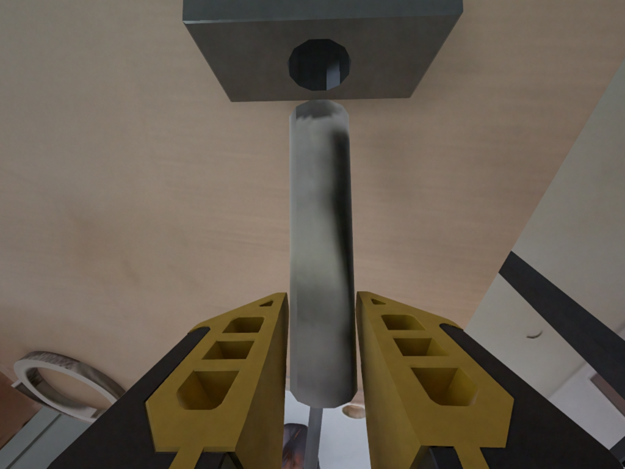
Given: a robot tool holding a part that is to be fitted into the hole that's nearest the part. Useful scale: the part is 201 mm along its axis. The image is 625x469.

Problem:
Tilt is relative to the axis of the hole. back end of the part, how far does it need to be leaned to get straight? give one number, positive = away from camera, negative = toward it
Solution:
+2.6°

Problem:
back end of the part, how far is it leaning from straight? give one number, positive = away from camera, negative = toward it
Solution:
-2.6°

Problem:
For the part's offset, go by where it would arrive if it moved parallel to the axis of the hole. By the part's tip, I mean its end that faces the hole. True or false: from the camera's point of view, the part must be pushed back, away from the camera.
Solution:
False

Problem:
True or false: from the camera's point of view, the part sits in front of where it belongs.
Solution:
False

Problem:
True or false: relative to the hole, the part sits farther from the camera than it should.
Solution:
True
